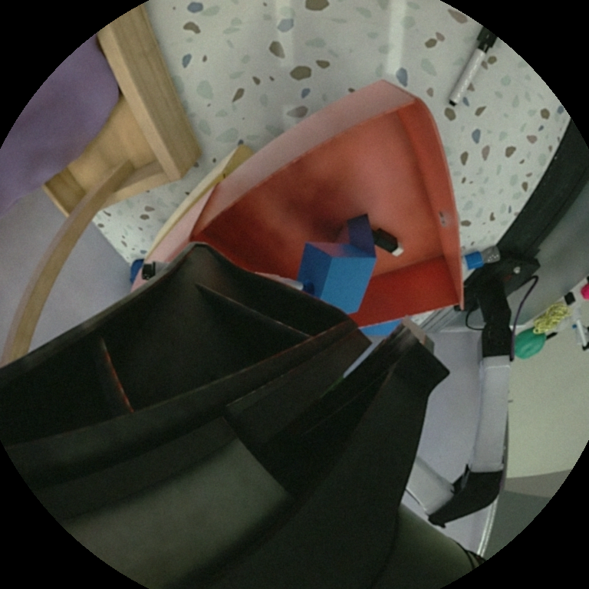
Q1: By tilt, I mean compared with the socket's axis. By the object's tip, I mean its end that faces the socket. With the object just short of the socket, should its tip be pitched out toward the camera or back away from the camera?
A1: Out toward the camera
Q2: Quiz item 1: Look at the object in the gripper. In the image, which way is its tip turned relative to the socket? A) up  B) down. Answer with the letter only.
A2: B
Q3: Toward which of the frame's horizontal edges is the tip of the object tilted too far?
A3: Toward the bottom edge
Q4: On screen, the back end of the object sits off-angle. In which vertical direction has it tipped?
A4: Up
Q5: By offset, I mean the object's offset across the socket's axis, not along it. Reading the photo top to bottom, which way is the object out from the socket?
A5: Toward the top
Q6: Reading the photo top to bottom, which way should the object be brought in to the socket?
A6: Toward the bottom
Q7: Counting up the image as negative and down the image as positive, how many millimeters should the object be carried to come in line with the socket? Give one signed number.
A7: +1.9 mm
